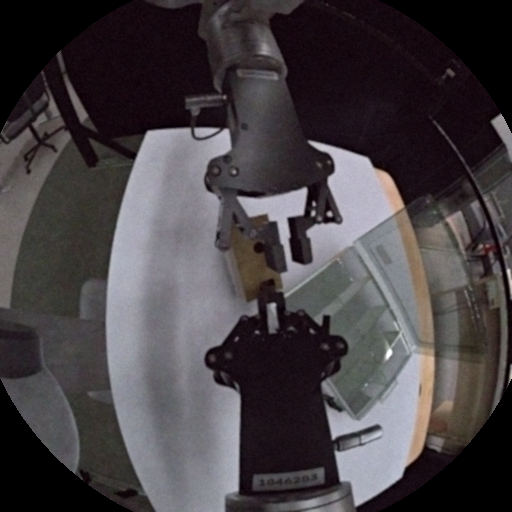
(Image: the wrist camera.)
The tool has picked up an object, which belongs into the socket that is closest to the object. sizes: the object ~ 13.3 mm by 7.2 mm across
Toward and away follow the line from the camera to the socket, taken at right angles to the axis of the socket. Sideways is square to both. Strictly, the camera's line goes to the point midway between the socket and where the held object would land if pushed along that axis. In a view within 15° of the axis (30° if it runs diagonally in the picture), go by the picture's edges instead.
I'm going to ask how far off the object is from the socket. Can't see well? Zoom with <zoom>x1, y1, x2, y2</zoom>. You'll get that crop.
<zoom>220, 240, 320, 340</zoom>
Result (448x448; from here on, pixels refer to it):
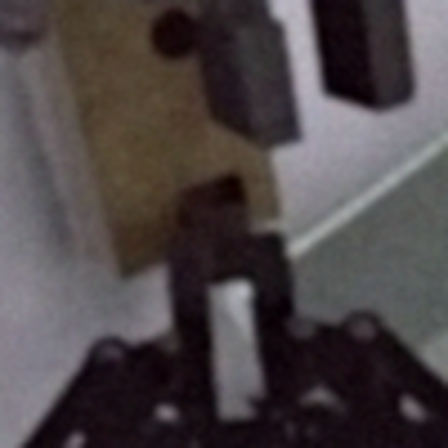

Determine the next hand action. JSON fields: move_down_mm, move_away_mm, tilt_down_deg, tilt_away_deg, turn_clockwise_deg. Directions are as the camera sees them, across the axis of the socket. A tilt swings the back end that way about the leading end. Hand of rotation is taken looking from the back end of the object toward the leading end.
{"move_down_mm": -2.2, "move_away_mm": 1.9, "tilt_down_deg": -22, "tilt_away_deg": 16, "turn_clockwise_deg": -4}

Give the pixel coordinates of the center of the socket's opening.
(212, 204)

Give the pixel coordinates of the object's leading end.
(221, 219)

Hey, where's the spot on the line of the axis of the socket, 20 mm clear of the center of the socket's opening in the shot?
(256, 225)

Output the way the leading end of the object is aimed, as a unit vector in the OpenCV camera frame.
[0.01, -0.29, 0.96]

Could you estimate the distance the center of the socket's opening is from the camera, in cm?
20.0 cm

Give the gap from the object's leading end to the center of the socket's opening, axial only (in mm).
10 mm

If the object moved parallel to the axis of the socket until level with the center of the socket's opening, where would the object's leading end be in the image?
(202, 210)
